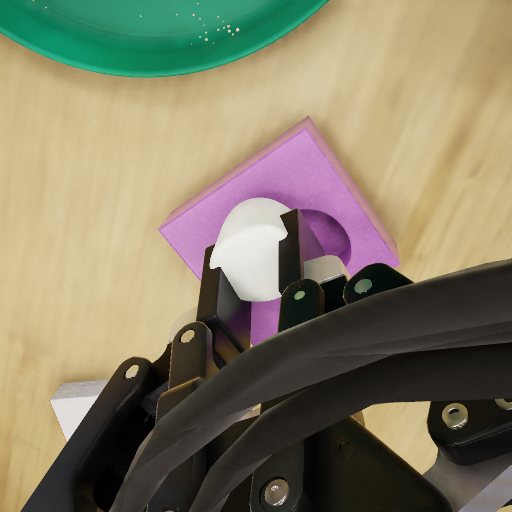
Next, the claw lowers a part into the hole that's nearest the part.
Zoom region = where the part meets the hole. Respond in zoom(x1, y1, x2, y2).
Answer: zoom(110, 60, 420, 370)
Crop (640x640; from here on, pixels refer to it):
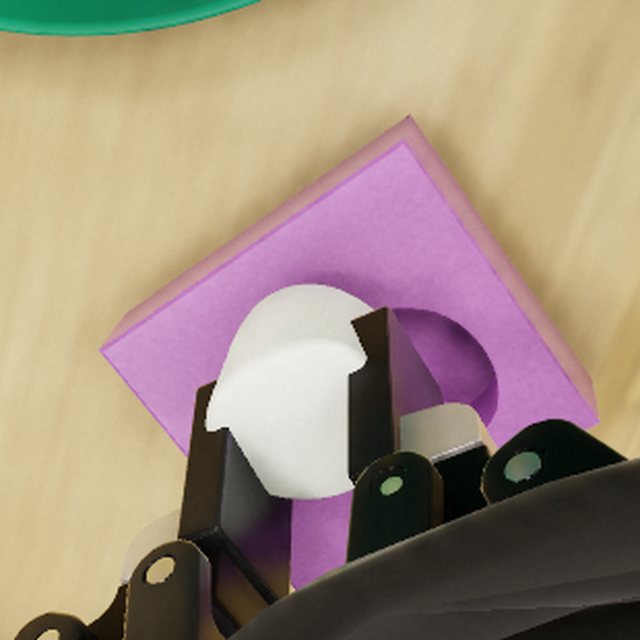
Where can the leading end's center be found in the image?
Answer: x=322, y=353
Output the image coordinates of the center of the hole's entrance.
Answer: x=411, y=384
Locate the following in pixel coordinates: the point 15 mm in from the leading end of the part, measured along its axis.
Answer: x=311, y=388
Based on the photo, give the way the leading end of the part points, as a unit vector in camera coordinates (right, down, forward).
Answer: [0.14, -0.43, 0.89]
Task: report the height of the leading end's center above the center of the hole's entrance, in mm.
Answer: 6.1
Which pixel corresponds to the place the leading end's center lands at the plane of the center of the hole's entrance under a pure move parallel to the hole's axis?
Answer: x=326, y=340
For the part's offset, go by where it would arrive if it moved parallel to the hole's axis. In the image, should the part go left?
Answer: No
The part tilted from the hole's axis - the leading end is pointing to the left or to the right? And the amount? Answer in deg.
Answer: 0°
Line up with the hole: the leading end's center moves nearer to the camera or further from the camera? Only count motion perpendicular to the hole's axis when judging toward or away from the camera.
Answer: Further
